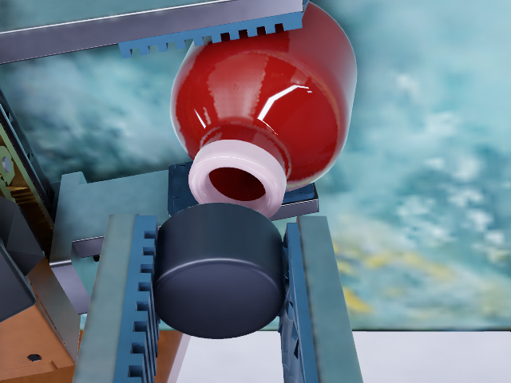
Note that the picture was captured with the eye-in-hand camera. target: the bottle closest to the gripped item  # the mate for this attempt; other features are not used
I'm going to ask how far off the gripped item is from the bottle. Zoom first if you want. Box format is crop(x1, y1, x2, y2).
crop(100, 80, 390, 370)
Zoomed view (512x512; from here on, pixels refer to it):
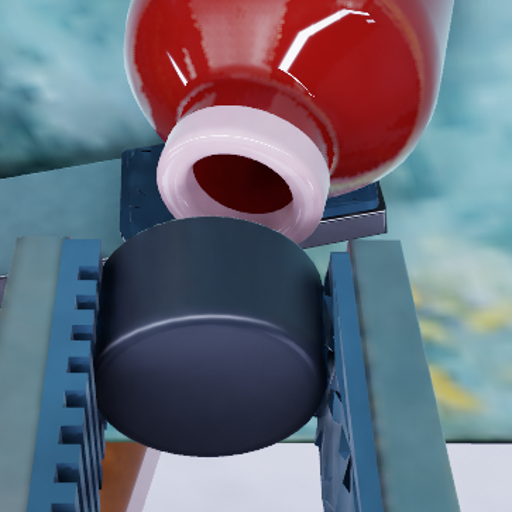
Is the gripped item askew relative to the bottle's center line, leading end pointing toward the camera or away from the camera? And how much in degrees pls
7 degrees away
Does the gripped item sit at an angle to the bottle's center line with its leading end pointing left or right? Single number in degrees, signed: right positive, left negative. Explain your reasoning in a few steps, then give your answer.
Leading end at (210, 295)
10 mm back along its center line: (209, 364)
If it were straight, that would be at (187, 367)
The difference has a component of 20.4 px right
At about 9.24 px/mm, that's 20.4 / 9.24 = 2.2 mm
Its tail end leans asin(2.2 / 10) = 13° that way, so its leading end points left
=> -13
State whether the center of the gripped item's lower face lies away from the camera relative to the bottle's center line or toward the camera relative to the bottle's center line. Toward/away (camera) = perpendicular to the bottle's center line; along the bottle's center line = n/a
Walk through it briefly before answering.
Leading end at (210, 295), bottle at (236, 198)
Gap along the axis ≈ 17.0 mm
Pushed straight on, it lands at (243, 190)
Its miss has a component of 9.8 px toward the camera
Scale that way ≈ 5.26 px/mm
Offset = 9.8 / 5.26 = 1.9 mm
=> toward
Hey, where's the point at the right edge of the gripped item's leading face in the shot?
(318, 311)
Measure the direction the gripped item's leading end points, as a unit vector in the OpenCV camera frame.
[-0.04, -0.68, 0.73]
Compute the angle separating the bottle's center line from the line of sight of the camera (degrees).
49
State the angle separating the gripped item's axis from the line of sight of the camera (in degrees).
48
